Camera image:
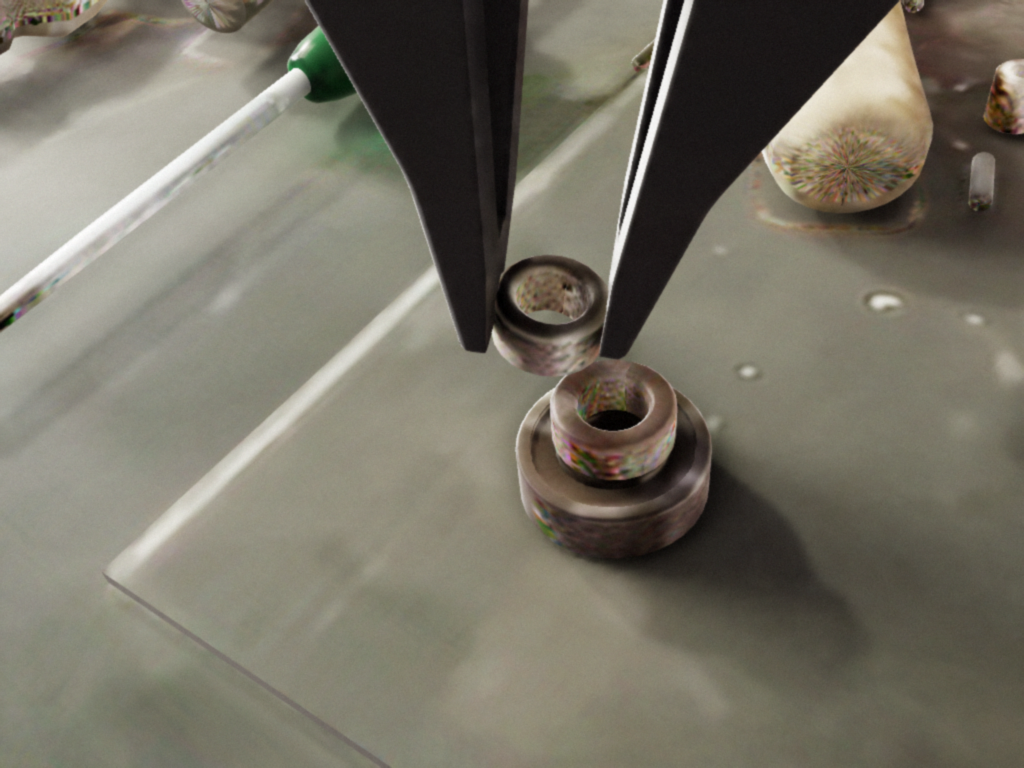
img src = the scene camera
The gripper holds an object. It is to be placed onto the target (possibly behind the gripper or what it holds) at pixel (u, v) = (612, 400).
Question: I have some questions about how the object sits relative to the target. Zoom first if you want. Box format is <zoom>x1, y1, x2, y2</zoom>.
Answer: <zoom>320, 200, 760, 640</zoom>
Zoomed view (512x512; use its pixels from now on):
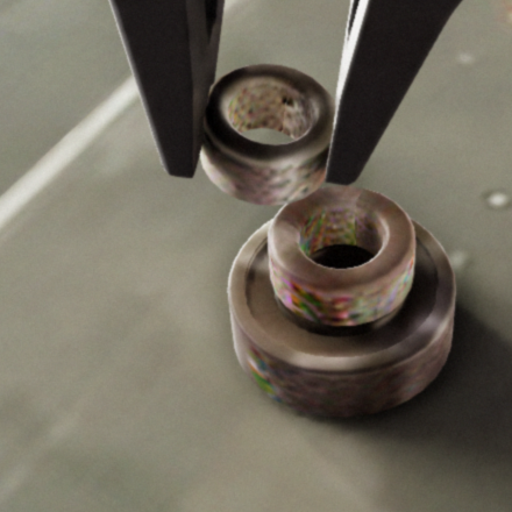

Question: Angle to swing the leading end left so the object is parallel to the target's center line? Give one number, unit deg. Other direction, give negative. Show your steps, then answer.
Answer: Leading end at [265, 158]
10 mm back along its center line: [271, 101]
If it were straight, that would be at [260, 95]
The difference has a component of 11.3 px right
At about 8.64 px/mm, that's 11.3 / 8.64 = 1.3 mm
Its tail end leans asin(1.3 / 10) = 7° that way, so its leading end points left
=> -7

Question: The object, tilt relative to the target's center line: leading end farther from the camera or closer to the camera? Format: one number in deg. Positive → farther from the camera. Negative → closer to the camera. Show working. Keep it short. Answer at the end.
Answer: If it were straight, the object would be seen about 47° from end-on
It's seen about 41° from end-on
Its tail end leans 47 - 41 = 6° closer to the camera, so its leading end points farther from the camera
=> 6

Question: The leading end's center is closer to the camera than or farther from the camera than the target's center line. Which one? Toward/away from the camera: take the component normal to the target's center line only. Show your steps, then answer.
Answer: Leading end at [265, 158], target at [340, 233]
Gap along the axis ≈ 12.7 mm
Pushed straight on, it lands at [270, 230]
Its miss has a component of 6.5 px farther from the camera
Scale that way ≈ 5.65 px/mm
Offset = 6.5 / 5.65 = 1.2 mm
=> farther
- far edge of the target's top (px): [336, 181]
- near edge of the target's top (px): [345, 289]
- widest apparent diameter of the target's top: 148 px
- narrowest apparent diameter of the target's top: 107 px
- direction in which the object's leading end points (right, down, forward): [-0.05, 0.62, 0.78]
